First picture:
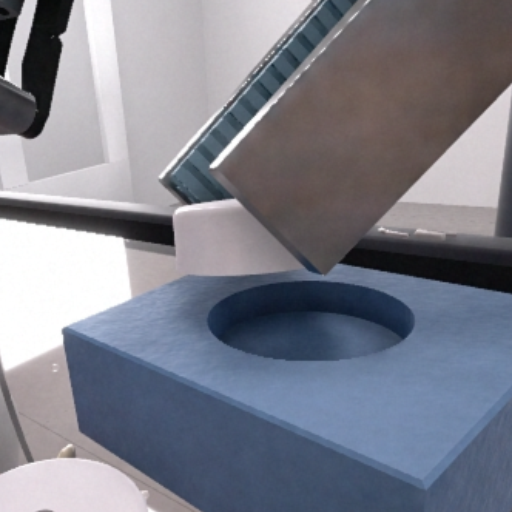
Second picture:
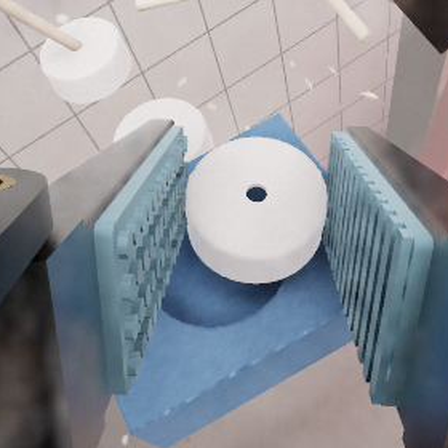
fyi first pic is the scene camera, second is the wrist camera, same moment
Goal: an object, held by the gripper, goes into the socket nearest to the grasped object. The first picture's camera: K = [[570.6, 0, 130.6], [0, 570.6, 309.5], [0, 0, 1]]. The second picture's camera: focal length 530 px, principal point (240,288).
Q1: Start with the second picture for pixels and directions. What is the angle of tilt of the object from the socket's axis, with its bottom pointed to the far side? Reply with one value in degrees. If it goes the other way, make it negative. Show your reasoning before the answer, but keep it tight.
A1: Bottom at (255,220)
10 mm back along its center line: (256,196)
If it were straight, that would be at (247,195)
The difference has a component of 3.6 px to the near side
At about 4.02 px/mm, that's 3.6 / 4.02 = 0.9 mm
Its top leans asin(0.9 / 10) = 5° that way, so its bottom points to the far side
Answer: 5
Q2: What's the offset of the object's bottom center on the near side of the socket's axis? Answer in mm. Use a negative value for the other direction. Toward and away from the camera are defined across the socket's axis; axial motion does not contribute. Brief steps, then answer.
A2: The second picture: bottom at (255,220), socket at (215,258)
The first picture: bottom at (256,260), socket at (305,315)
Let g be the gap along the axis, d the offset away from the second picture's camera, and s the offset to the right in the second picture
s ≈ 11.5 mm
In the second picture it looks 3.8 mm out along the axis: 0.5 g + 0.86 d - 0.08 s = 3.8
In the first picture it looks 10.2 mm out along the axis: 0.92 g - 0.29 d + 0.28 s = 10.2
Solving: g = 7.9 mm, d = 0.9 mm
Answer: -0.9
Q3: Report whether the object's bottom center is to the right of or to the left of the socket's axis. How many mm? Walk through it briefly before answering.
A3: Bottom at (255,220), socket at (215,258)
Gap along the axis ≈ 7.9 mm
Pushed straight in, it lands at (259,238)
Its miss has a component of 48.4 px right
Scale that way ≈ 4.22 px/mm
Offset = 48.4 / 4.22 = 11.5 mm
Answer: right, 11.5 mm
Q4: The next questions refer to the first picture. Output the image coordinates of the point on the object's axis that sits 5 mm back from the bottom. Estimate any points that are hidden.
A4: (254,234)
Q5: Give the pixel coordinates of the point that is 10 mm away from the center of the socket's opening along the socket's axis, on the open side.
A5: (305,261)
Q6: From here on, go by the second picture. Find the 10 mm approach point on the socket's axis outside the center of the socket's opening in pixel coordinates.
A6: (205,237)
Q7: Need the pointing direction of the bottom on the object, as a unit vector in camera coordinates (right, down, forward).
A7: [0.00, 0.38, 0.93]
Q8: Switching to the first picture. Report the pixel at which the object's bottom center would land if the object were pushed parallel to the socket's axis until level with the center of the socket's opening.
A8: (258,299)
